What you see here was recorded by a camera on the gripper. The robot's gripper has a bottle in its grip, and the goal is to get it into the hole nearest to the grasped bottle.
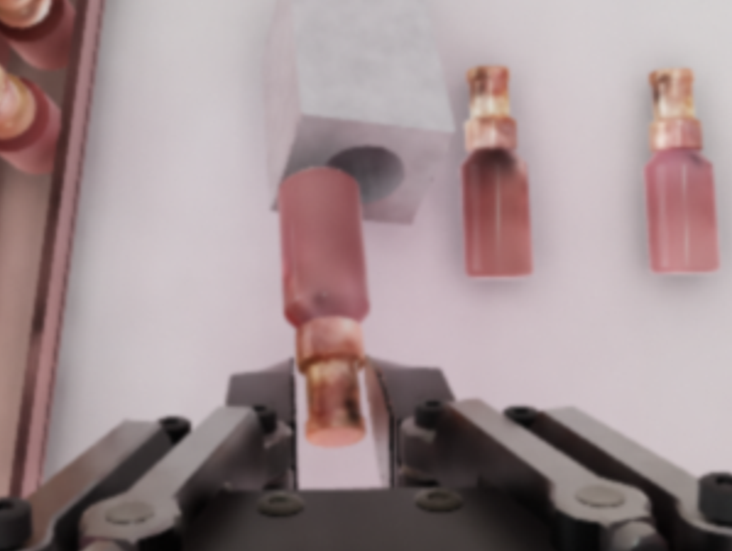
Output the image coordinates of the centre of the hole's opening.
(362, 175)
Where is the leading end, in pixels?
(318, 185)
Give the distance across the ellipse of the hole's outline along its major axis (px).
85
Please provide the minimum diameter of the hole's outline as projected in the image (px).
57
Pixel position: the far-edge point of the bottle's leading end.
(321, 205)
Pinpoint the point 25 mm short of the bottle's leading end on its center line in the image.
(325, 283)
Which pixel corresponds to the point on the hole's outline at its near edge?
(359, 145)
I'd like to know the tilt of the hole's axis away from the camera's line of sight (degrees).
48
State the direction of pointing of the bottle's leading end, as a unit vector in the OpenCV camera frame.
[-0.07, -0.84, 0.54]
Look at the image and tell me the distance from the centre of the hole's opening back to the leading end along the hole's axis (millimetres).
4.3
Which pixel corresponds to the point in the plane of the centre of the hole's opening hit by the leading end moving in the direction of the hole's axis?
(316, 172)
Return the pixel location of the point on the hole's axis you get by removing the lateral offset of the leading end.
(364, 189)
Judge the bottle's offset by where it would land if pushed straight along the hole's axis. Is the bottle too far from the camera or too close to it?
Too close to the camera, by 3.0 mm.
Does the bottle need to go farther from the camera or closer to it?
Farther from the camera, by 3.0 mm.
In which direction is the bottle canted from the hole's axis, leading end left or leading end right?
right
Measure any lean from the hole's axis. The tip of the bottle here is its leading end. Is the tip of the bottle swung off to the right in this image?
Yes.
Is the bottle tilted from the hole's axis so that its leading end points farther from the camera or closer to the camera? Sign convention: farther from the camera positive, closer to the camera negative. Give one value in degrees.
-11
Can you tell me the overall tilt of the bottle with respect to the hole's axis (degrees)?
11
